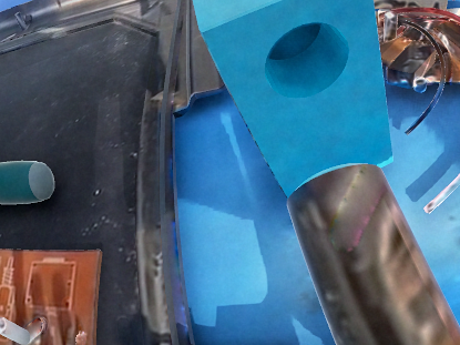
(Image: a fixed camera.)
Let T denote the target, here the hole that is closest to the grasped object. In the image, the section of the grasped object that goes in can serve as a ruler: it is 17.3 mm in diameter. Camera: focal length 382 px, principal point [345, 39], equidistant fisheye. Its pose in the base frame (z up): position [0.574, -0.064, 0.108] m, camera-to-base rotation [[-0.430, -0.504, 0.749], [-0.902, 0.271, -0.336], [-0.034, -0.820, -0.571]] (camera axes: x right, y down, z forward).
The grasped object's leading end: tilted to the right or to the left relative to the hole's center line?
Right
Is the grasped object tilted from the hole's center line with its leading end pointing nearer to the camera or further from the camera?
Nearer
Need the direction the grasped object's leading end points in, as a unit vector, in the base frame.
[0.98, -0.09, 0.19]
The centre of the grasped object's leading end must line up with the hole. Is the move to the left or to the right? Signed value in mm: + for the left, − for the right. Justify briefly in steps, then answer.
Leading end at [332, 183], hole at [308, 62]
Gap along the axis ≈ 29.0 mm
Pushed straight in, it lands at [279, 83]
Its miss has a component of 35.3 px to the left
Scale that way ≈ 4.51 px/mm
Offset = 35.3 / 4.51 = 7.8 mm
So: -7.8
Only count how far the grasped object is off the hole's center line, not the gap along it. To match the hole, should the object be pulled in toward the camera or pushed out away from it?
Pulled in
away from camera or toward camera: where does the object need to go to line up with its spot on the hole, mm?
toward camera, 1.2 mm
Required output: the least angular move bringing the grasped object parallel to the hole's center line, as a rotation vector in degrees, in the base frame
[0, 11, 5]
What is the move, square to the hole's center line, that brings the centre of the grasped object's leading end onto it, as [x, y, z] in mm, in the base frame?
[0.0, -7.2, 3.4]
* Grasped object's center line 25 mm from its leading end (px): [390, 320]
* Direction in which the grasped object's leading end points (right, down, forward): [-0.35, -0.67, 0.65]
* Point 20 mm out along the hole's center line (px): [347, 122]
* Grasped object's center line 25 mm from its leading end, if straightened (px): [408, 308]
